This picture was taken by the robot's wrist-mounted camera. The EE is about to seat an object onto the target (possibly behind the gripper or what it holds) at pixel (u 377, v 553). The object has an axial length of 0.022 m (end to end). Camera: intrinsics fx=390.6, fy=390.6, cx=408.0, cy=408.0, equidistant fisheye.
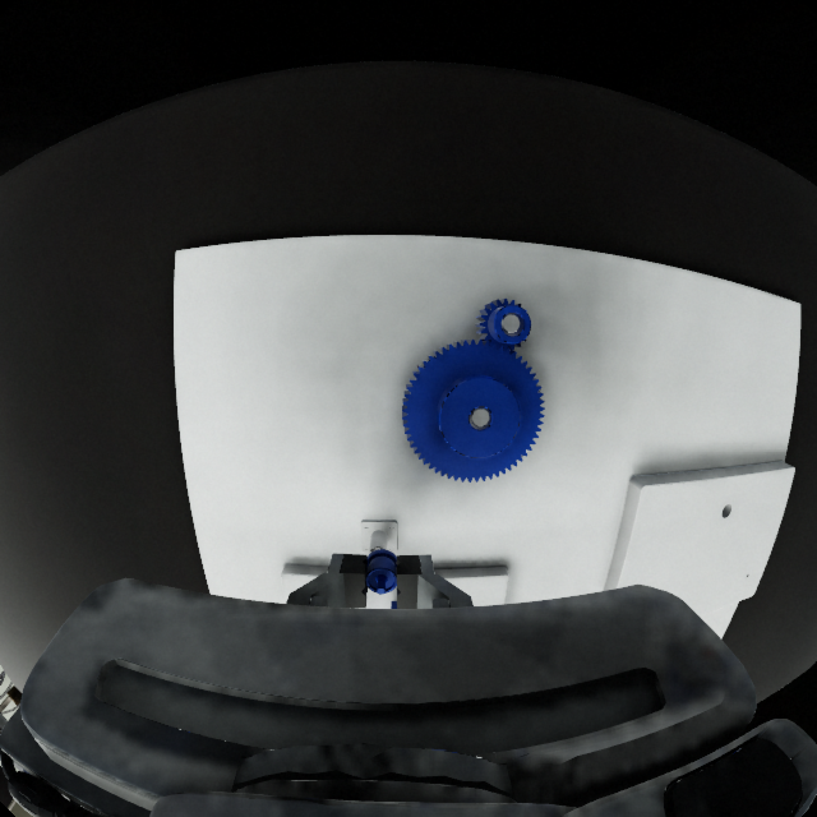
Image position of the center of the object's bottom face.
(382, 562)

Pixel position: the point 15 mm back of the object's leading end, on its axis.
(381, 581)

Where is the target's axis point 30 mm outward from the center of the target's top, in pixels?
(374, 593)

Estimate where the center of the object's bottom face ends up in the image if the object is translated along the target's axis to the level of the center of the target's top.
(382, 556)

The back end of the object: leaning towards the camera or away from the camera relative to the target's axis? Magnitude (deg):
towards, 2 degrees

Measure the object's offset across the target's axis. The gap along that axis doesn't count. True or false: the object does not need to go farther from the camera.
True

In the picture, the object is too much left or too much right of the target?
Too much right

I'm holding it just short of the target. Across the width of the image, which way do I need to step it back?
To the left.
